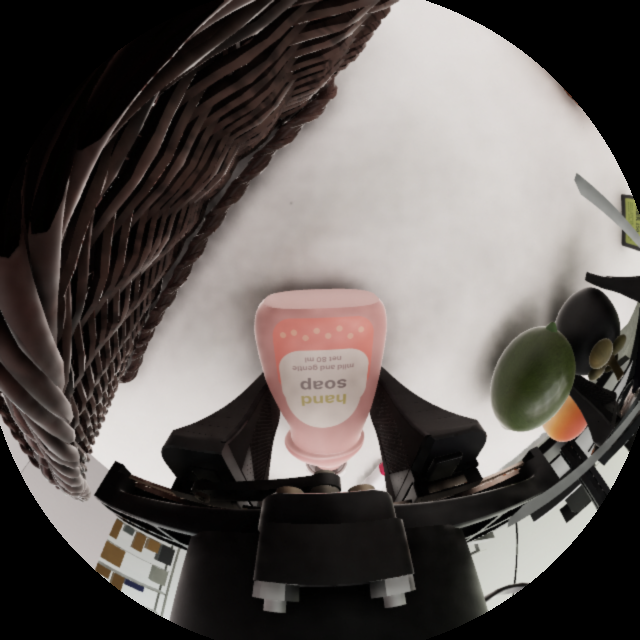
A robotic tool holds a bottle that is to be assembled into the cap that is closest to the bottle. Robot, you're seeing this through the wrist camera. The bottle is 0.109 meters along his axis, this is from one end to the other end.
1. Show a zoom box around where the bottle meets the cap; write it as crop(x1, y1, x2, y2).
crop(270, 370, 400, 500)
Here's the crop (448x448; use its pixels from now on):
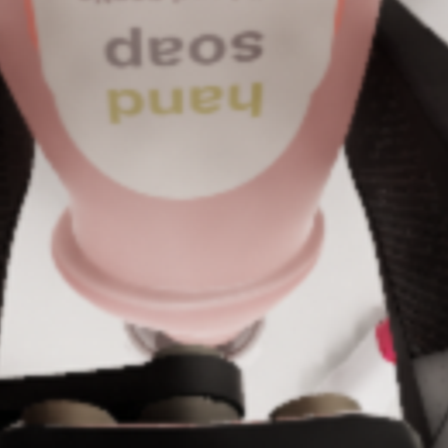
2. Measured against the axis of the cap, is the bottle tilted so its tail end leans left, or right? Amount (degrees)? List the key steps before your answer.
Leading end at [202, 306]
50 mm back along its center line: [204, 128]
If it were straight, that would be at [203, 125]
The difference has a component of 0.6 px right
At about 6.58 px/mm, that's 0.6 / 6.58 = 0.1 mm
Its tail end leans asin(0.1 / 50) = 0° that way
Answer: 0°
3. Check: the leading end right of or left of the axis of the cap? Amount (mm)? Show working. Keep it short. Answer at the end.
Leading end at [202, 306], cap at [194, 310]
Gap along the axis ≈ 3.4 mm
Pushed straight in, it lands at [202, 315]
Its miss has a component of 8.3 px right
Scale that way ≈ 5.12 px/mm
Offset = 8.3 / 5.12 = 1.6 mm
Answer: right, 1.6 mm
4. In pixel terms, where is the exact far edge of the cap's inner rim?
[194, 263]
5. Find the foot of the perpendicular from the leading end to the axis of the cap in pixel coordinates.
[194, 301]
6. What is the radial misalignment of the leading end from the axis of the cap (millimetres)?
2.1 mm
